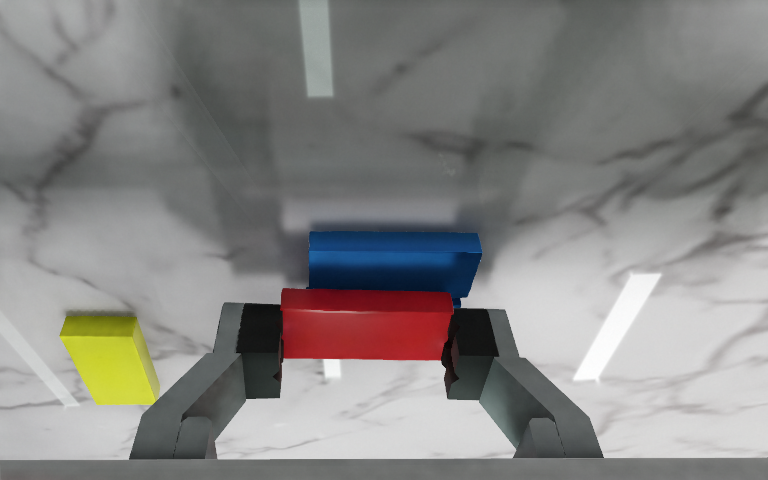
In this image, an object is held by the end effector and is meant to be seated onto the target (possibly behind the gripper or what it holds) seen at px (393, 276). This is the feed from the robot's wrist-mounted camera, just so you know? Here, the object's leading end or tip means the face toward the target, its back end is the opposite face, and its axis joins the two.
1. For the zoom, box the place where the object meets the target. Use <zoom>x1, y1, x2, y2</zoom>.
<zoom>240, 50, 630, 440</zoom>
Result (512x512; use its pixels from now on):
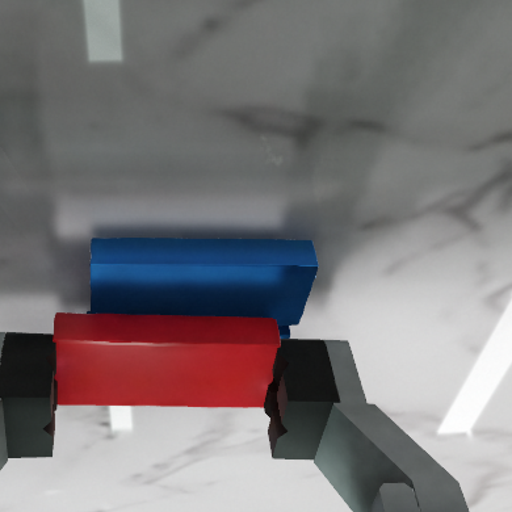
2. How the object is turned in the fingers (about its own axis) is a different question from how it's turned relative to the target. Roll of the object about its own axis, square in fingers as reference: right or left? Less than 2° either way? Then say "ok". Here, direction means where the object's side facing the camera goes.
ok
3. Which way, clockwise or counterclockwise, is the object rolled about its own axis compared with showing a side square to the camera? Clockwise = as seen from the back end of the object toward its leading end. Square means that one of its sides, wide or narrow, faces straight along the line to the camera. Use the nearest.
Clockwise
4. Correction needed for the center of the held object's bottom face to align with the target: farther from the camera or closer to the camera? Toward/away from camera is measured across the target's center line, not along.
Closer
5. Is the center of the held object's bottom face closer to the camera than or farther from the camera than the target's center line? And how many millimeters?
9.6 mm farther
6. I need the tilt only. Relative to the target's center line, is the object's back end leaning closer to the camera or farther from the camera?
Closer
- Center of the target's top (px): [201, 297]
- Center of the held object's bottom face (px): [163, 348]
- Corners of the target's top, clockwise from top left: [88, 264], [320, 265], [299, 327], [89, 327]
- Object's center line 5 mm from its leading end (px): [164, 367]
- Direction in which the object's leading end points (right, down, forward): [-0.05, -0.65, 0.76]
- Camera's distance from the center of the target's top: 15.3 cm
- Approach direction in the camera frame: [-0.07, -0.76, 0.65]
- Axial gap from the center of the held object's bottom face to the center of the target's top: 4.7 mm
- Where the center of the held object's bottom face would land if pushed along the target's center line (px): [162, 328]
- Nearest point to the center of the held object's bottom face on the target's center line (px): [203, 317]
